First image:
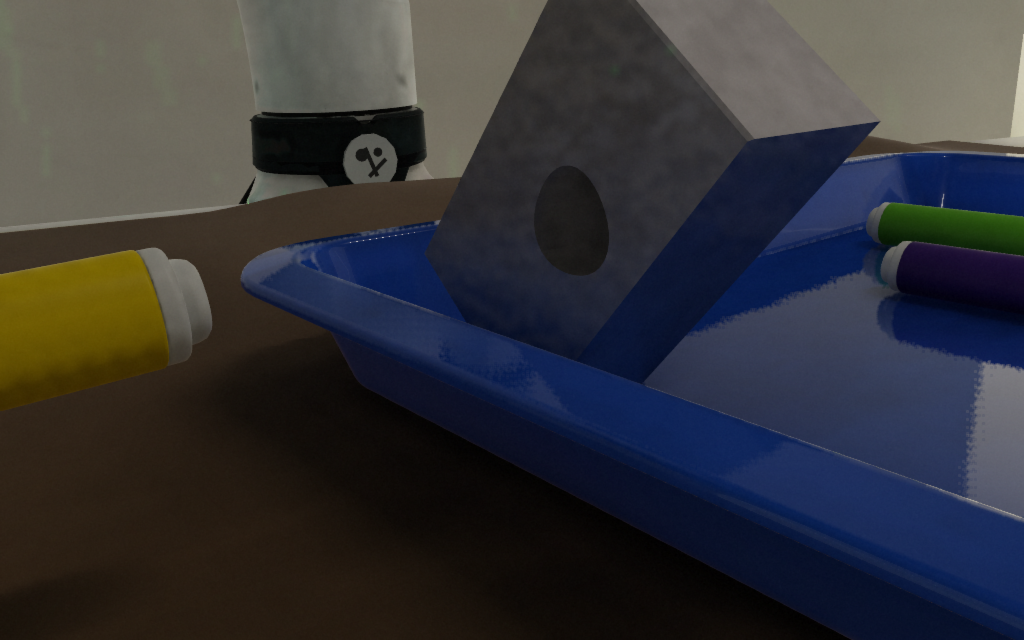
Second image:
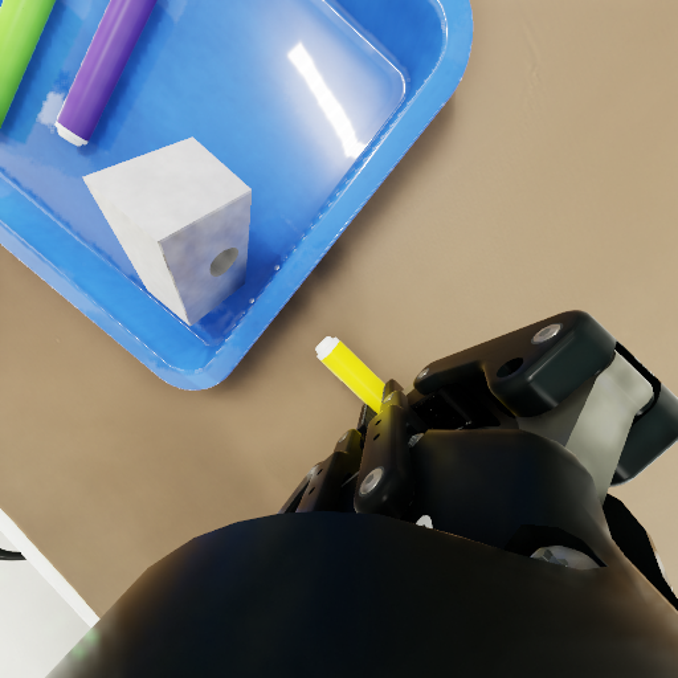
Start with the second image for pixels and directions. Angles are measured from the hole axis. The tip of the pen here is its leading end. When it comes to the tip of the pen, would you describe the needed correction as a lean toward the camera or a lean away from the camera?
Away
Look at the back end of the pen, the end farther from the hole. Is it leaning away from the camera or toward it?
Away
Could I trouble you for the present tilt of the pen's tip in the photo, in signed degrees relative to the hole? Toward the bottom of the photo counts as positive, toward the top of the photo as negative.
-3°
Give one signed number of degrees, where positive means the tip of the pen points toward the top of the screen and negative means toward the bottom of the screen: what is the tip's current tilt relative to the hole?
3
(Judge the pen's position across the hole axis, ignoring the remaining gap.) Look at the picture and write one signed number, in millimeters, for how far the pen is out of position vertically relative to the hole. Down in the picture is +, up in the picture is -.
-1.6 mm
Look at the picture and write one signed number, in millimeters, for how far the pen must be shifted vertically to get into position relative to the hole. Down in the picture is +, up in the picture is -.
+1.6 mm
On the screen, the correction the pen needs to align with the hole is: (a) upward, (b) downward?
(b) downward
